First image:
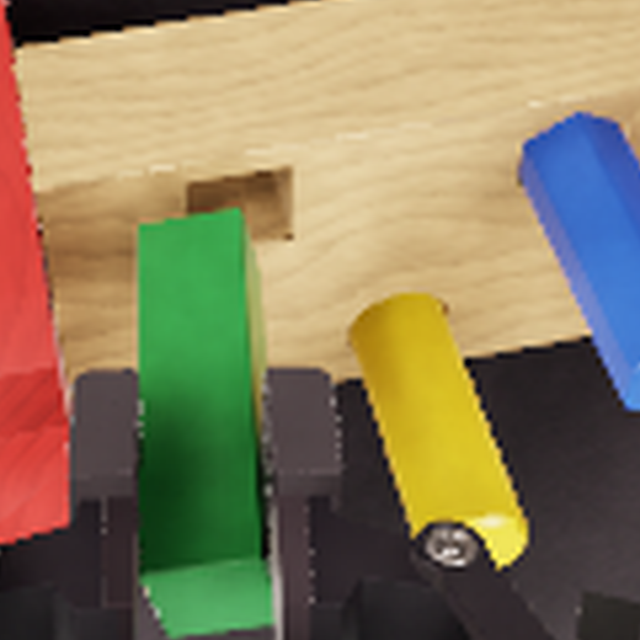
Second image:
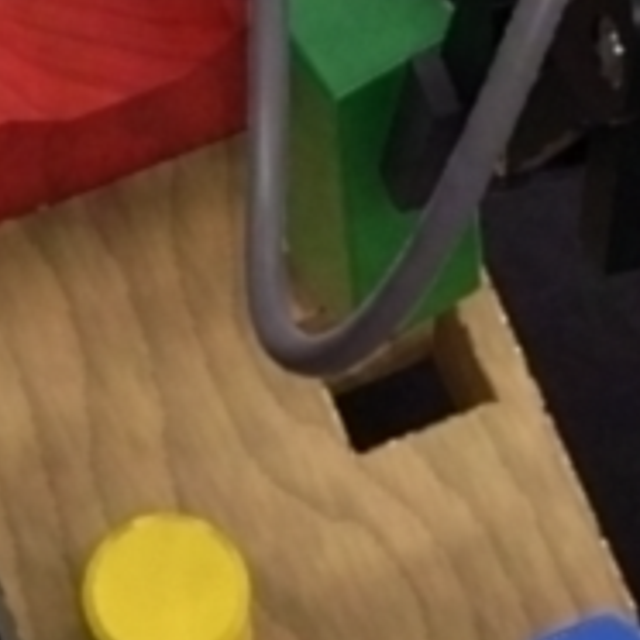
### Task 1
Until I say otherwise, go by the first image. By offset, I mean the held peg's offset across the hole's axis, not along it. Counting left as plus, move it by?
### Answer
-6.9 mm
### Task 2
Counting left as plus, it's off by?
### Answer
6.9 mm
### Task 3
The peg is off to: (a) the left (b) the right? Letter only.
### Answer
a
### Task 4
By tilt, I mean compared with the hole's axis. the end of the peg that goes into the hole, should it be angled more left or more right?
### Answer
left
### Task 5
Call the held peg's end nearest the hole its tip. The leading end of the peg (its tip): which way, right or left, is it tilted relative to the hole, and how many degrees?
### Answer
Right, 9°
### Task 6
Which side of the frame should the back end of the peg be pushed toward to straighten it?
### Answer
Right
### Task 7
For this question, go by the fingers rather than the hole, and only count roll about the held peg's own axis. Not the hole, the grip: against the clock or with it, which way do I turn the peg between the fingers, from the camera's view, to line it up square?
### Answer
with
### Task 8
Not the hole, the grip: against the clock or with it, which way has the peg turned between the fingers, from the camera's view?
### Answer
against
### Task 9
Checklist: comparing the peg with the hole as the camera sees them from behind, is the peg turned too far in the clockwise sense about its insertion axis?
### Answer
No
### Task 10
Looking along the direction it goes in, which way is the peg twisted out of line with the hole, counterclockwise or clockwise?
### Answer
It's twisted 10° counterclockwise out of line.
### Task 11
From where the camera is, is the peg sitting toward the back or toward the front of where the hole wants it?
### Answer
front
